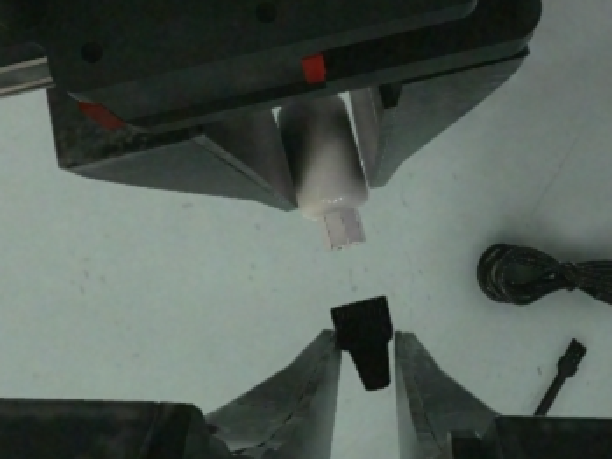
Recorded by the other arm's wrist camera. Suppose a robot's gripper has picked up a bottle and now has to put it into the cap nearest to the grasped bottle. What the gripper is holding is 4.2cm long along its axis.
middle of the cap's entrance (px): (357,301)
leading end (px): (346,246)
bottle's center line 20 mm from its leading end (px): (328,178)
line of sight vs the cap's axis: 89°
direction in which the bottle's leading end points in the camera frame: [0.25, 0.96, -0.09]
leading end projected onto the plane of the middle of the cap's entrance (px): (359,301)
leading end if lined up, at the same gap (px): (344,247)
